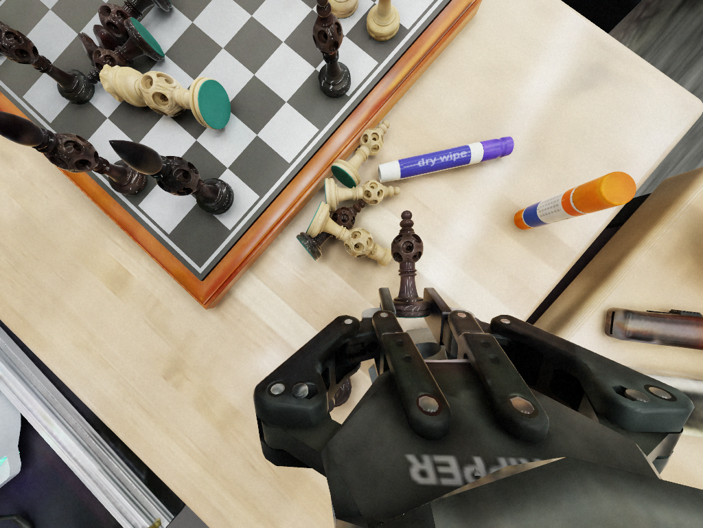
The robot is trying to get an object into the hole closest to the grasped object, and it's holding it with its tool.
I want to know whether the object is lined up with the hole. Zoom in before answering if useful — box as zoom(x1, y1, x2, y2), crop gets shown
zoom(260, 150, 520, 410)
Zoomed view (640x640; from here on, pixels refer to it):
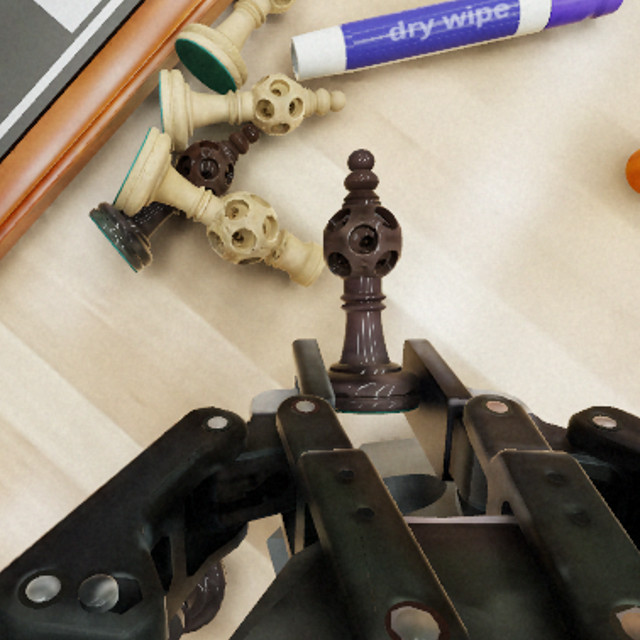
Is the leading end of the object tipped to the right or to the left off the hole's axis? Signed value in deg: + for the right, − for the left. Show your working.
Leading end at (365, 405)
50 mm back along its center line: (359, 219)
If it were straight, that would be at (313, 226)
The difference has a component of 46.3 px to the right
At about 3.75 px/mm, that's 46.3 / 3.75 = 12.3 mm
Its rear end leans asin(12.3 / 50) = 14° that way, so its leading end points to the left
=> -14
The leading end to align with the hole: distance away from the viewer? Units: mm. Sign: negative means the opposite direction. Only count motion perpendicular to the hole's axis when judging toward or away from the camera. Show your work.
Leading end at (365, 405), hole at (391, 495)
Gap along the axis ≈ 26.6 mm
Pushed straight in, it lands at (394, 502)
Its miss has a component of 7.6 px toward the viewer
Scale that way ≈ 1.4 px/mm
Offset = 7.6 / 1.4 = 5.4 mm
=> 5.4
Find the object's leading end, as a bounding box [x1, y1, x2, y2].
[312, 396, 421, 414]
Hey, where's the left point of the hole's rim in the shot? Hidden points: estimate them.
(338, 506)
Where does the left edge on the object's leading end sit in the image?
(312, 404)
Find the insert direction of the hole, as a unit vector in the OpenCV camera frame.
[0.27, 0.96, -0.05]
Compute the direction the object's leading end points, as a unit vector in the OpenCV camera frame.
[0.02, 1.00, -0.04]
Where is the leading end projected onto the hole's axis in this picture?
(364, 401)
